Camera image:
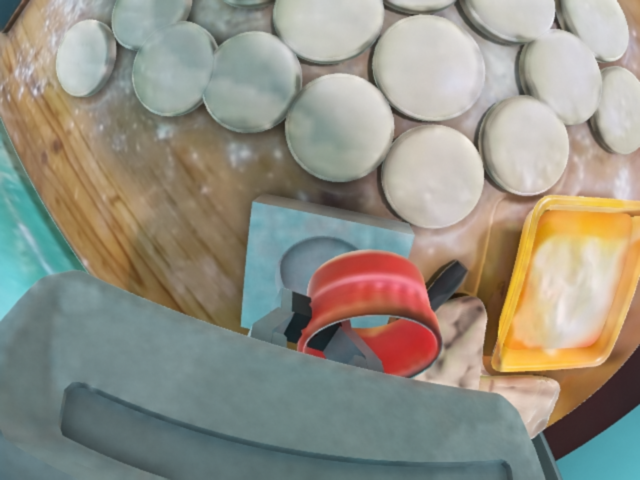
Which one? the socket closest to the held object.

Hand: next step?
Tilt the held object's back end 5° to the left and 18° toward the viewer, pivoting on its leading end. Shift the held object 26.6 mm to the left and 17.9 mm away from the viewer. Then slide it straight in.
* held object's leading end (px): (366, 294)
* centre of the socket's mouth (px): (324, 283)
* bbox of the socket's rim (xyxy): [275, 235, 374, 324]
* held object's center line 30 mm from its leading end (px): (369, 339)
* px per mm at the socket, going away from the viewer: 1.3
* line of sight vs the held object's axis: 48°
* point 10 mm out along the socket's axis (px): (322, 290)
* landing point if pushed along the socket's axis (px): (365, 263)
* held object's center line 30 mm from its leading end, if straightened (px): (367, 325)
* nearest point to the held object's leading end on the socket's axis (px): (316, 316)
